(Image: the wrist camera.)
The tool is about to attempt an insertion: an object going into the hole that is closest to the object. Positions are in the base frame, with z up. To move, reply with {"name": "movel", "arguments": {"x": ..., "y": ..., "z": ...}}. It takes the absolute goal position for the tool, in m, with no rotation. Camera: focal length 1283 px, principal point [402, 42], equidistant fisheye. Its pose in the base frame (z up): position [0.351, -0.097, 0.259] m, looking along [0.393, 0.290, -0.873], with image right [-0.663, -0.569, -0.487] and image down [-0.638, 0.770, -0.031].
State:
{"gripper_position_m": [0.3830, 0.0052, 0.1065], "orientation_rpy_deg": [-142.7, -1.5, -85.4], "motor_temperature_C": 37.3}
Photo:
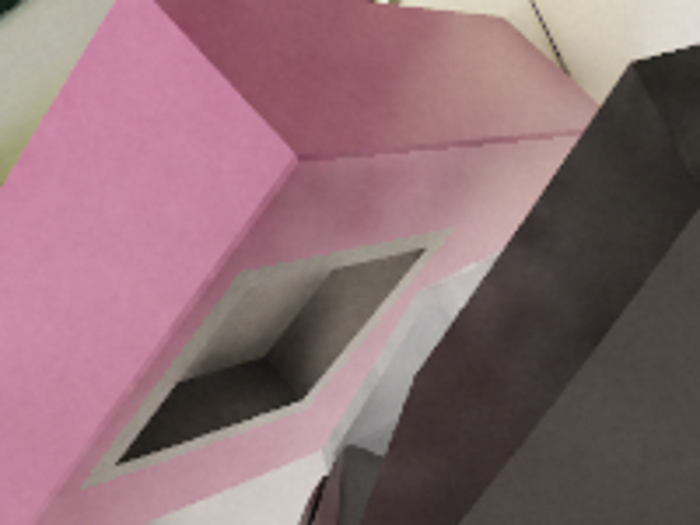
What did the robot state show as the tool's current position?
[0.3830, 0.0052, 0.1065]
